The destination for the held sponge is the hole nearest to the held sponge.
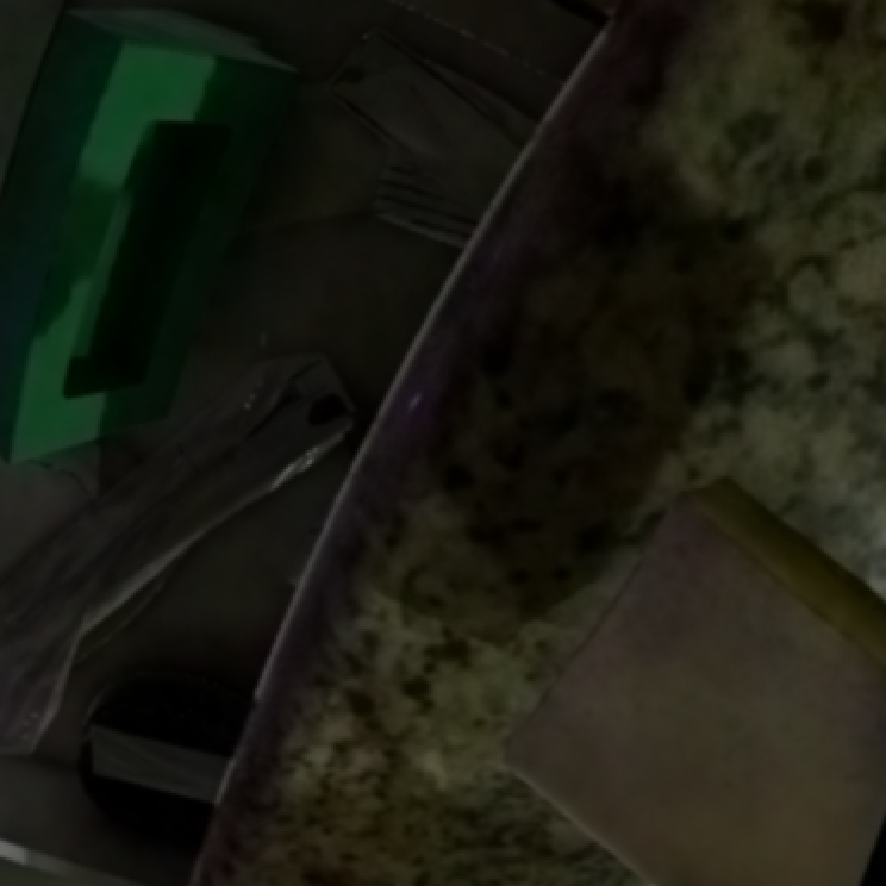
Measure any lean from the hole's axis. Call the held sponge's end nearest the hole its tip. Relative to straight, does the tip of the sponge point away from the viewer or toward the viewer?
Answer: away
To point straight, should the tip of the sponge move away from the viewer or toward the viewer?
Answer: toward
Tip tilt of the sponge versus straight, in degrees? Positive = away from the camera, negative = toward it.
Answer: +4°
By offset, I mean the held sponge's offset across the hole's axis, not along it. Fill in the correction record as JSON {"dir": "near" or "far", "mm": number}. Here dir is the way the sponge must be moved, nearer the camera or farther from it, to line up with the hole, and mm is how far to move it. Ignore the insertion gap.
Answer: {"dir": "far", "mm": 5.0}
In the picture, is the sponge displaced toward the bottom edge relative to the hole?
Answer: No
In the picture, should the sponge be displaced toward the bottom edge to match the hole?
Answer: Yes
